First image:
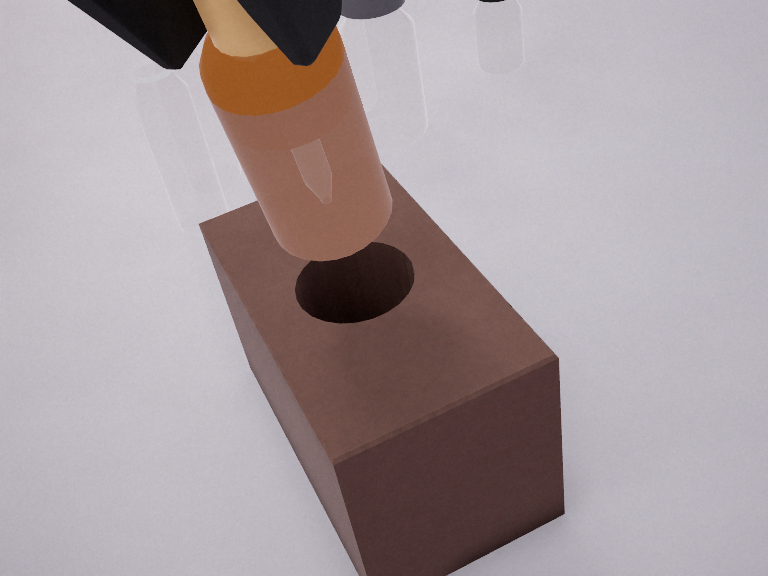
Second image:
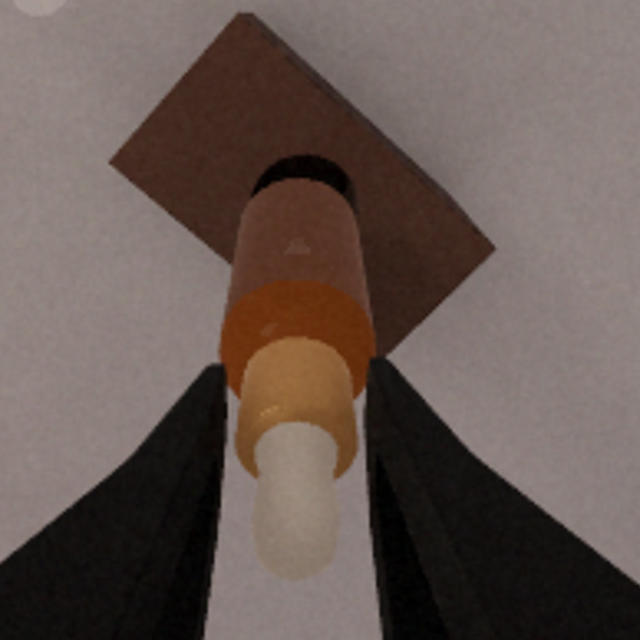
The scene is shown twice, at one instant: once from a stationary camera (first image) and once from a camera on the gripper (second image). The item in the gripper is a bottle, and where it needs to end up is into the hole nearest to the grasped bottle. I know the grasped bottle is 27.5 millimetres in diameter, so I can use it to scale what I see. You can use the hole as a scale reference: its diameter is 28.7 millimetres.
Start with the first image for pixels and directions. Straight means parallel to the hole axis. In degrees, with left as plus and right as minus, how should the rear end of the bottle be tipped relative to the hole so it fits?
-6°
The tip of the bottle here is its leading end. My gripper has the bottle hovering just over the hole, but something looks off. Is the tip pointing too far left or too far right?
Too far right.
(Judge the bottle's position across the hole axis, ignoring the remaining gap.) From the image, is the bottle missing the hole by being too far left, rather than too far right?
Yes
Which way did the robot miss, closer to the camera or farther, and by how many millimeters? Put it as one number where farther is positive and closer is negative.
+1.1 mm
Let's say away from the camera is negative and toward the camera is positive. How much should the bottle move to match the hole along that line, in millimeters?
+1.1 mm
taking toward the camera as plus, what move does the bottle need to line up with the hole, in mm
+1.1 mm
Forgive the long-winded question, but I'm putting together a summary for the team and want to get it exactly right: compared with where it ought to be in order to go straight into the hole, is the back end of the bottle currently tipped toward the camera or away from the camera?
Toward
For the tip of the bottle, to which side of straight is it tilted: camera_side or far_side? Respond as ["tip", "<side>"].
["tip", "far_side"]
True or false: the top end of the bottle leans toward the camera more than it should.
True
